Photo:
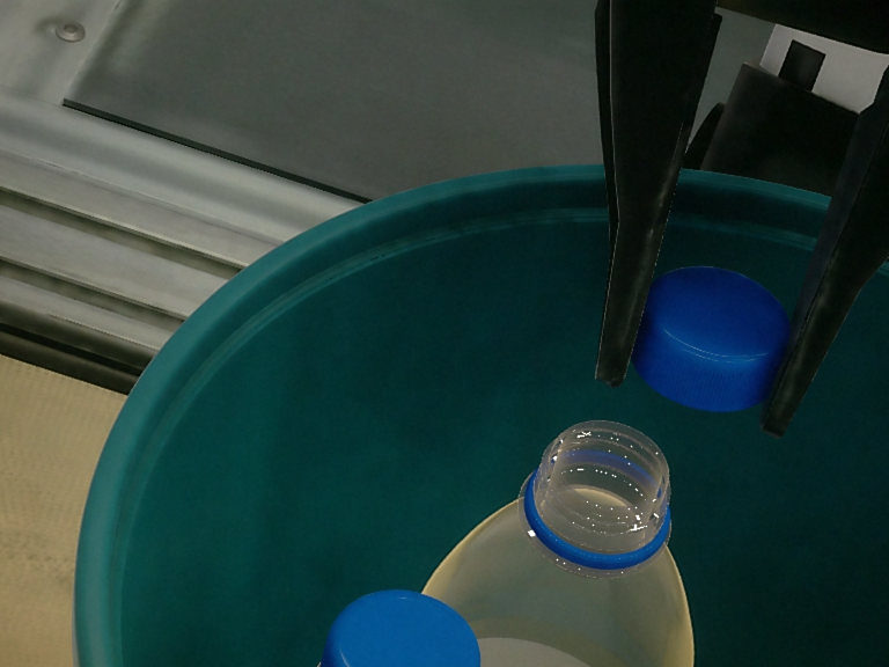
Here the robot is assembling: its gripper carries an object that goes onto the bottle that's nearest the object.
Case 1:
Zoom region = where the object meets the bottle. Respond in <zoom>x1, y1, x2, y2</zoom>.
<zoom>460, 210, 860, 610</zoom>
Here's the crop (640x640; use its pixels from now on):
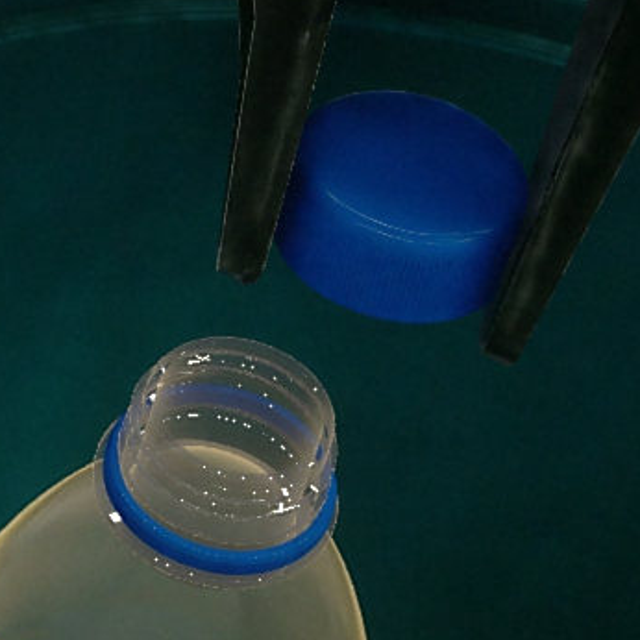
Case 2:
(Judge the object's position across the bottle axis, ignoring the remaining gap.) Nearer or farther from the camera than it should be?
farther
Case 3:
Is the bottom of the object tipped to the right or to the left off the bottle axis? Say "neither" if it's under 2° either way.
neither
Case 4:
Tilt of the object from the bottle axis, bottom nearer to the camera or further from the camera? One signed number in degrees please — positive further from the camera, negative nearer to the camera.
-4
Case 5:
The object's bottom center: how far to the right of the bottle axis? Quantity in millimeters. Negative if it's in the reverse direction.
11.3
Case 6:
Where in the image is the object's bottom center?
[390, 239]
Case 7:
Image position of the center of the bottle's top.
[240, 407]
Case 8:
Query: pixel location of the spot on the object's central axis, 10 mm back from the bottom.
[408, 179]
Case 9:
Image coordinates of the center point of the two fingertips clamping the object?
[373, 308]
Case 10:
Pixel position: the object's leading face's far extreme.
[413, 166]
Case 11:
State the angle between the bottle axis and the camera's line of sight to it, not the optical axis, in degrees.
44
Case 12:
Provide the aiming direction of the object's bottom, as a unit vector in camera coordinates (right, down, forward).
[-0.16, 0.74, 0.65]
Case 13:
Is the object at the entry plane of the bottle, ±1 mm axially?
No
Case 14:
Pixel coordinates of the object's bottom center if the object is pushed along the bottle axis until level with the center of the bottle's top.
[340, 388]
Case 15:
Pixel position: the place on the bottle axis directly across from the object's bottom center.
[287, 258]
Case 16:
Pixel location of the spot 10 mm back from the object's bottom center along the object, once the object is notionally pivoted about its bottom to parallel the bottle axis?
[409, 183]
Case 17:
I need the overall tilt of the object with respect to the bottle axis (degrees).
4
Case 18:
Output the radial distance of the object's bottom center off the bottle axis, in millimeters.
14.3
